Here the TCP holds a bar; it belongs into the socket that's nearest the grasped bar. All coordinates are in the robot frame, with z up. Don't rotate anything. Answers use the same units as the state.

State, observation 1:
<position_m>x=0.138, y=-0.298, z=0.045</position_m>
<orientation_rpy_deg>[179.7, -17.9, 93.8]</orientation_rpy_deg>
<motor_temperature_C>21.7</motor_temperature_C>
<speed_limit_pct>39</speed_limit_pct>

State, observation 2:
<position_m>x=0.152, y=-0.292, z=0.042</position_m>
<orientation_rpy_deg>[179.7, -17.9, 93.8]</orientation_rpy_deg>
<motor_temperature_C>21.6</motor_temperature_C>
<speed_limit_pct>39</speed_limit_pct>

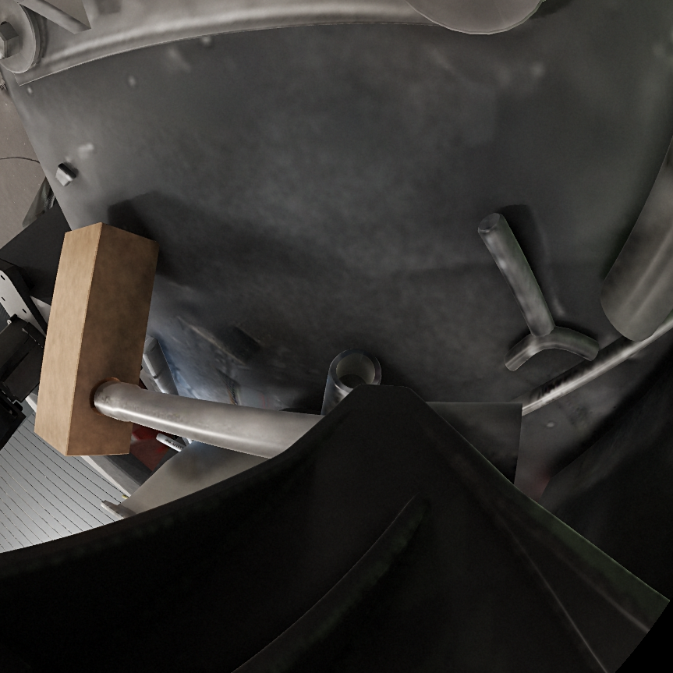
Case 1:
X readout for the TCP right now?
0.152 m
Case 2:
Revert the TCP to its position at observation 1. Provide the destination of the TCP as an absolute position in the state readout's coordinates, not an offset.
x=0.138, y=-0.298, z=0.045
